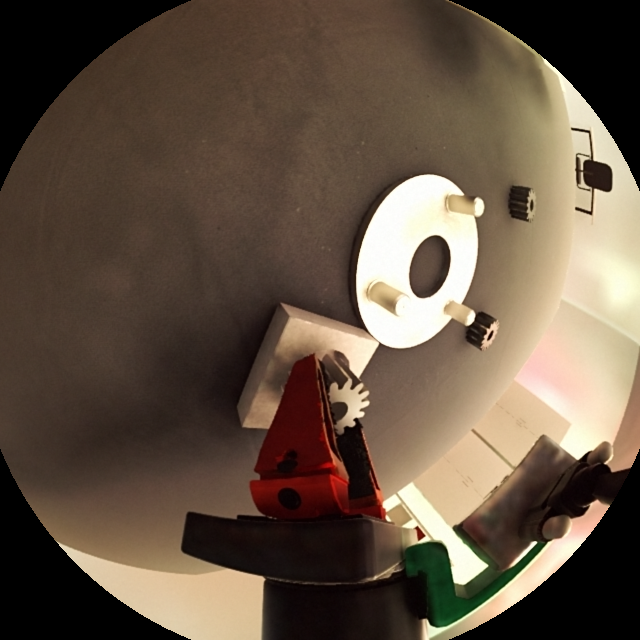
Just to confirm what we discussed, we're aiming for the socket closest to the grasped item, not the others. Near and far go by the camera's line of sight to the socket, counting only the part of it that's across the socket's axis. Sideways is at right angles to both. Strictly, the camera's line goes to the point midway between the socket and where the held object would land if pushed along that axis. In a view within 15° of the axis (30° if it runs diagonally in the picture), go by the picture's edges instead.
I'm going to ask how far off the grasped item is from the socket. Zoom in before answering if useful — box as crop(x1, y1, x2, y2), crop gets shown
crop(250, 310, 390, 450)
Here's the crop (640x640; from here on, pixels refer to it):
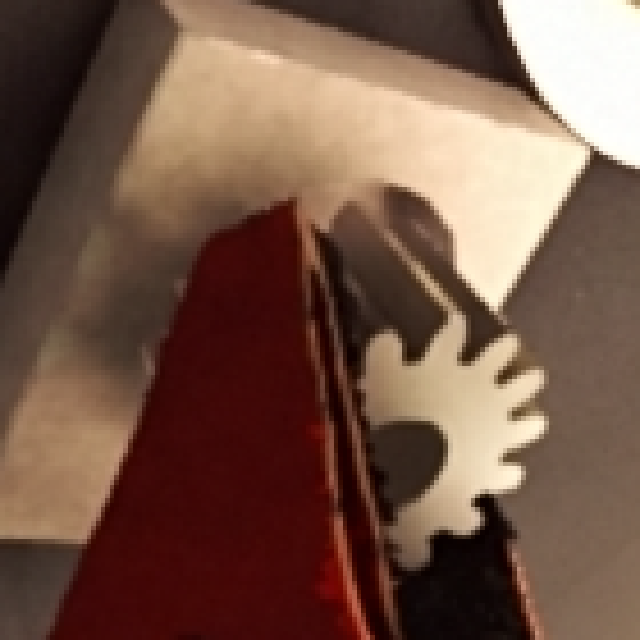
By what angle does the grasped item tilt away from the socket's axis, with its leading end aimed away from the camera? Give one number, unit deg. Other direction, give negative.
+4.0
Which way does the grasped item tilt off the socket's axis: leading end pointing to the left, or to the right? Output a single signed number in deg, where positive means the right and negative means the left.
0.0
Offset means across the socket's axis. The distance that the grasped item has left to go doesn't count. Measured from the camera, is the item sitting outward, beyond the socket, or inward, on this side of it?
Inward
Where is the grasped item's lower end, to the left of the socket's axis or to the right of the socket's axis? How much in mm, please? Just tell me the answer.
Left, 4.1 mm
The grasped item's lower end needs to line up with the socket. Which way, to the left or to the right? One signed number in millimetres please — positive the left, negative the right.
-4.1
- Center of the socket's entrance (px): [319, 314]
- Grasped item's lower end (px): [299, 340]
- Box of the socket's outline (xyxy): [168, 179, 456, 428]
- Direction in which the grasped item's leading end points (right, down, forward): [-0.39, -0.38, 0.84]
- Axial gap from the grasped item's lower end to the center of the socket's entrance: 7.1 mm
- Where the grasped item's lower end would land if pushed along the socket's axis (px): [278, 307]
